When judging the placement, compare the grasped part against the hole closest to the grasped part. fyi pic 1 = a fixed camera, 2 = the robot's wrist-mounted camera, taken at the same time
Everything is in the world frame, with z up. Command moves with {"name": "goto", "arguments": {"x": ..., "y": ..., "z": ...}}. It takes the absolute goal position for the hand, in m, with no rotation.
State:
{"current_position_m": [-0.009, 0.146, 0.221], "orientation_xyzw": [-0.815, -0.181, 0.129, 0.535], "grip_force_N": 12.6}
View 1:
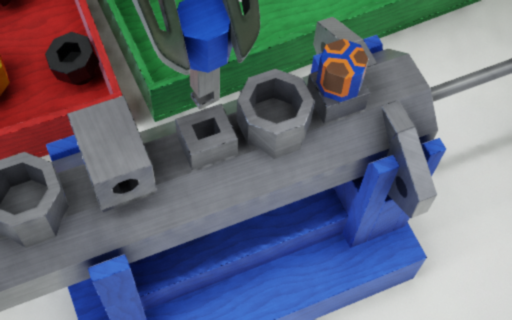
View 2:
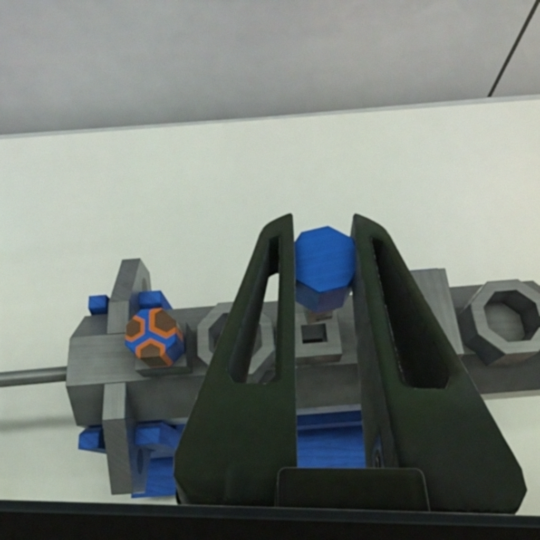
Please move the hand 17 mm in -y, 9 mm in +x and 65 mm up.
{"name": "goto", "arguments": {"x": 0.000, "y": 0.129, "z": 0.286}}
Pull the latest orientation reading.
[-0.815, -0.181, 0.129, 0.535]
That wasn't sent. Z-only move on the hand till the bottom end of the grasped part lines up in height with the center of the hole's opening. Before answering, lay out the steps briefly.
Now at [-0.009, 0.146, 0.221]
Move by [0.000, 0.000, -0.021]
x: -0.009 + 0.000 = -0.009
y: 0.146 + 0.000 = 0.146
z: 0.221 - 0.021 = 0.200
So: {"name": "goto", "arguments": {"x": -0.009, "y": 0.146, "z": 0.200}}
